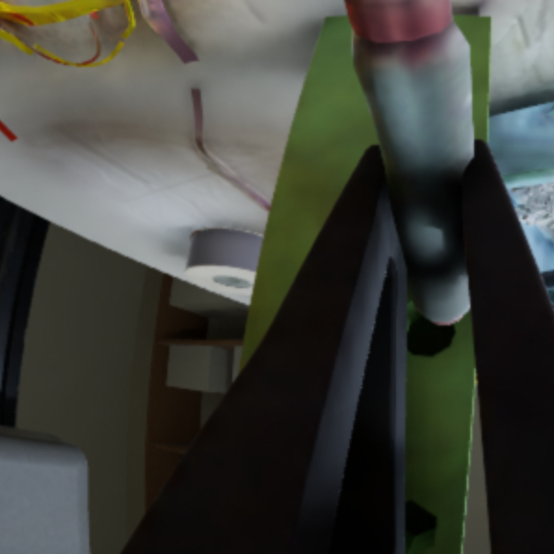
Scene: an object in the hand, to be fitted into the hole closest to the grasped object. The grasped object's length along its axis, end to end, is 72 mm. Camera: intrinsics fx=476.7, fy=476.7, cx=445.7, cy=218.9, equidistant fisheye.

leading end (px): (445, 312)
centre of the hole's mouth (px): (425, 326)
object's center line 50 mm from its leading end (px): (417, 123)
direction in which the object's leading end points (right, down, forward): [0.07, 0.61, 0.79]
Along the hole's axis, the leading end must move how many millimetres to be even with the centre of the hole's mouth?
Can't tell exactly when looking along the axis: about 0 to 10 mm. A look from the side would settle it.
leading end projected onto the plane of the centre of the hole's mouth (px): (445, 313)
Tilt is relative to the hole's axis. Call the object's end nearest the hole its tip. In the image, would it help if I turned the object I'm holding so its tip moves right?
No
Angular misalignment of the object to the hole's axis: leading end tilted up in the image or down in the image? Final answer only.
down
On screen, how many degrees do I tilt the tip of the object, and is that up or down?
14°, up
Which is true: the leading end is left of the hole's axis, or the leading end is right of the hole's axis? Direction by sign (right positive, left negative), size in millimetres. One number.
4.1
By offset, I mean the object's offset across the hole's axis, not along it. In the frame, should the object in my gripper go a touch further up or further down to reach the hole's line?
down
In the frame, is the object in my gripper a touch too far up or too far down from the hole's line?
up
